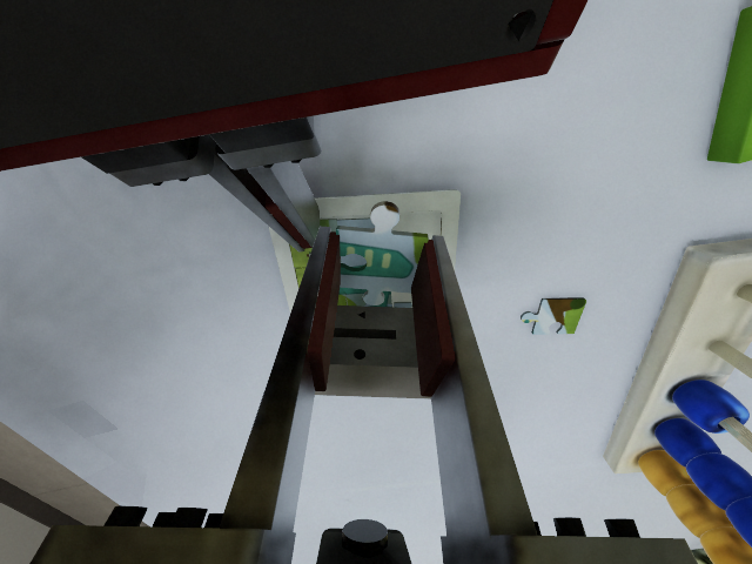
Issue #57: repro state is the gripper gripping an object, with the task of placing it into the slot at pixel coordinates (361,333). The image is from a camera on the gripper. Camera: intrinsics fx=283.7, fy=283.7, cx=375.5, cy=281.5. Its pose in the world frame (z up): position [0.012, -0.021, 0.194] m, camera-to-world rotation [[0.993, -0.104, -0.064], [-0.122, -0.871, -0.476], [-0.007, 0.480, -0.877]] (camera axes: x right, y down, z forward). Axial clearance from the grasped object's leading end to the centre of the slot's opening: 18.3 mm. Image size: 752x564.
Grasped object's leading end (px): (373, 303)
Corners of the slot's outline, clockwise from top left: (327, 327), (395, 330), (396, 339), (325, 336)
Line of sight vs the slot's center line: 36 degrees
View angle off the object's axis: 35 degrees
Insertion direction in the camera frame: [-0.03, 0.72, 0.69]
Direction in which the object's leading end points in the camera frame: [-0.09, 0.63, 0.77]
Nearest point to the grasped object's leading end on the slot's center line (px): (361, 306)
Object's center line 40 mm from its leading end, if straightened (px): (376, 218)
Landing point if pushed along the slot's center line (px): (372, 330)
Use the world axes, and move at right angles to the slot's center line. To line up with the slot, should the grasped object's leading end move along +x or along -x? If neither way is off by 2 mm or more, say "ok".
-x
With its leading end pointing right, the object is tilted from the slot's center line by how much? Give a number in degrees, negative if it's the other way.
-3
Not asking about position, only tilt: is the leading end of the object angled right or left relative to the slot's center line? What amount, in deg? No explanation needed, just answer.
Left, 3 degrees
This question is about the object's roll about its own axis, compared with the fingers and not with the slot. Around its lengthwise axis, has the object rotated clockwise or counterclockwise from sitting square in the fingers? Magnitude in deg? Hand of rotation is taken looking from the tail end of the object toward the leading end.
Clockwise, 1 degree
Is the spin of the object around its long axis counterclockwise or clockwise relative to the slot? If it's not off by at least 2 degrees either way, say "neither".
neither
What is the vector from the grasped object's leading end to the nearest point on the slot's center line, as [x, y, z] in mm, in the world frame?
[-4.9, 0.3, 1.8]
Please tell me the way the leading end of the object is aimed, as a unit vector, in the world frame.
[-0.20, -0.90, -0.38]
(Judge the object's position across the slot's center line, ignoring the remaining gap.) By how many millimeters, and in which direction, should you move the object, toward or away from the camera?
1.7 mm toward the camera
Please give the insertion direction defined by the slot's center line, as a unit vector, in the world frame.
[-0.15, -0.95, -0.26]
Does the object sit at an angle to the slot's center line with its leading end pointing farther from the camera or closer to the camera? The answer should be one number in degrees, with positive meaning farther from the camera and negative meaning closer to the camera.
+7
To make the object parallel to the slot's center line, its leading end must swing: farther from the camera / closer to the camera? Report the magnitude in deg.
Closer, 7 degrees
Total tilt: 8 degrees
